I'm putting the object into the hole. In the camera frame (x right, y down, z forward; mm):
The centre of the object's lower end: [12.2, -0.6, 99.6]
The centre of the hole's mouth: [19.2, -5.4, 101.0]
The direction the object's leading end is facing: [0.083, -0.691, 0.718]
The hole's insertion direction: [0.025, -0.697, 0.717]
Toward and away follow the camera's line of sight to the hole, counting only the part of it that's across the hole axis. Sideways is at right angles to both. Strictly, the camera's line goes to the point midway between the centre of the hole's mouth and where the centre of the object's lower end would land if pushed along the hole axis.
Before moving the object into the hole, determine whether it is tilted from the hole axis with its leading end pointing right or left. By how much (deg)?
Right, 3 degrees
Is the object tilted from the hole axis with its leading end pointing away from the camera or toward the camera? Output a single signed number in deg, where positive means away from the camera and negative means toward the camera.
1
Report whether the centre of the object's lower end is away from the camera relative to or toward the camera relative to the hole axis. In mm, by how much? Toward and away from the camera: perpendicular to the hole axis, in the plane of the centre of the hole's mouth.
Away, 1.1 mm
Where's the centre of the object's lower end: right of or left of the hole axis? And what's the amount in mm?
Left, 7.3 mm
